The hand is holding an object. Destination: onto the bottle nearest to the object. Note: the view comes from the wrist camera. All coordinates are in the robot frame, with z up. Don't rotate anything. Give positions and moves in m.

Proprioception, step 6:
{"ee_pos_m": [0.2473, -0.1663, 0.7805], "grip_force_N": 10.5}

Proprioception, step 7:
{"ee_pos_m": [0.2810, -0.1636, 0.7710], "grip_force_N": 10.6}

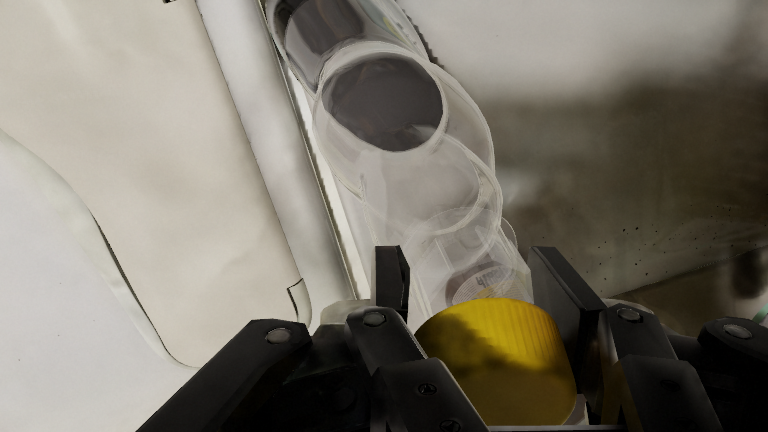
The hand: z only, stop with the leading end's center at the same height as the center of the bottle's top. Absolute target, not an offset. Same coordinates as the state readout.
[0.2810, -0.1636, 0.7570]
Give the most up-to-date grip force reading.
10.6 N
